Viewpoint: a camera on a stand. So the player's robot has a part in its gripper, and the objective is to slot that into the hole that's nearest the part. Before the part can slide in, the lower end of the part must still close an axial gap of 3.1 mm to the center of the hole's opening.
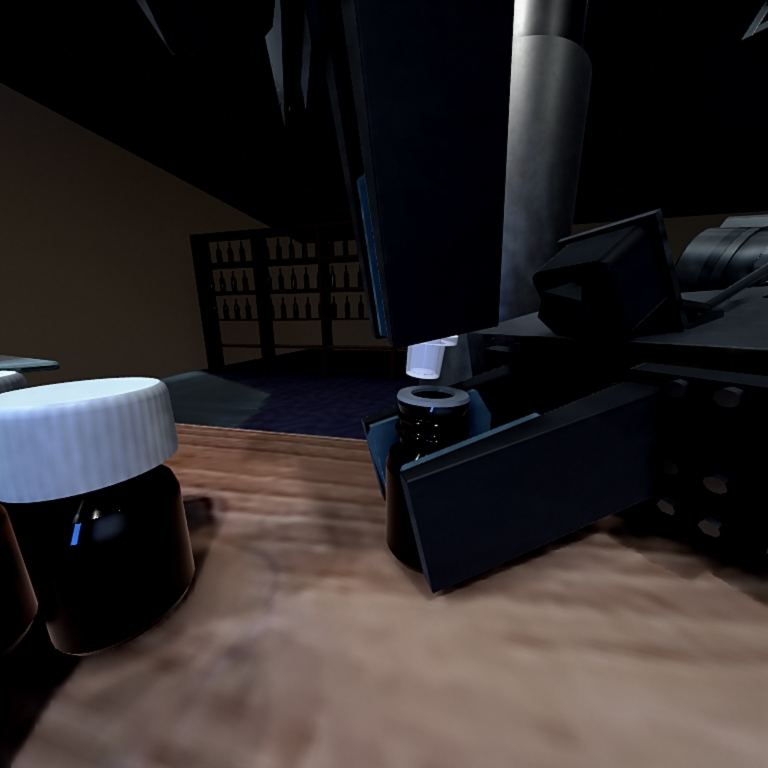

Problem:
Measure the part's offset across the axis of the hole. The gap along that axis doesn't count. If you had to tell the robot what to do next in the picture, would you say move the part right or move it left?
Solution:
I'd say move it right.
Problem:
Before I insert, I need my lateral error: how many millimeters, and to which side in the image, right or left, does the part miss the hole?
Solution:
3.0 mm, left
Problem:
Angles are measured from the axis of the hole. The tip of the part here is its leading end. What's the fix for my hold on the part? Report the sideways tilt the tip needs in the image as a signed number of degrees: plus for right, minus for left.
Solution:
6.0°
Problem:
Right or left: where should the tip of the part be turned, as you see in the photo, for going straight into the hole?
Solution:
right
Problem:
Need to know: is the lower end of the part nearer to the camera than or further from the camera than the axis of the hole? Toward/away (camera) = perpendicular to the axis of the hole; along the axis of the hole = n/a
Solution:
further
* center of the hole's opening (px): (432, 393)
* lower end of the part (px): (422, 374)
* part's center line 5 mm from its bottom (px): (424, 358)
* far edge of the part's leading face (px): (423, 371)
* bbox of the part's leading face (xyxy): [405, 370, 439, 379]
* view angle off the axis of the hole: 75.8 deg
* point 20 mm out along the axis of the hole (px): (435, 315)
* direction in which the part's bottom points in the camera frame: [-0.09, 0.96, 0.28]
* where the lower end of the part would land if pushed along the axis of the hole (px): (422, 384)
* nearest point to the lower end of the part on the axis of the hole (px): (433, 381)
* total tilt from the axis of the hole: 6.6 deg
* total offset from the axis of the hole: 10.1 mm
